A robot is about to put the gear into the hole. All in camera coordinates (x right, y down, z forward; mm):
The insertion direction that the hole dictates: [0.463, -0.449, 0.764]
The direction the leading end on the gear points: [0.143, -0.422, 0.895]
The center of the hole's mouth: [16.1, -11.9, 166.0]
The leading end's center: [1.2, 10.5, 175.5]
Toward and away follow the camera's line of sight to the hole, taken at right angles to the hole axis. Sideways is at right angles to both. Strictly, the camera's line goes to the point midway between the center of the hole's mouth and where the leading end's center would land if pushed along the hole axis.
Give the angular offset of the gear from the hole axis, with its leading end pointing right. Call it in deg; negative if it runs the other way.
-13

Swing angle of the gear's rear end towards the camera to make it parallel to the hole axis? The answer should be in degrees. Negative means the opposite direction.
-16

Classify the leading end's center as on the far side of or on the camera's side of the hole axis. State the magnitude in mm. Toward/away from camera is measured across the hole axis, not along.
26.6 mm to the far side
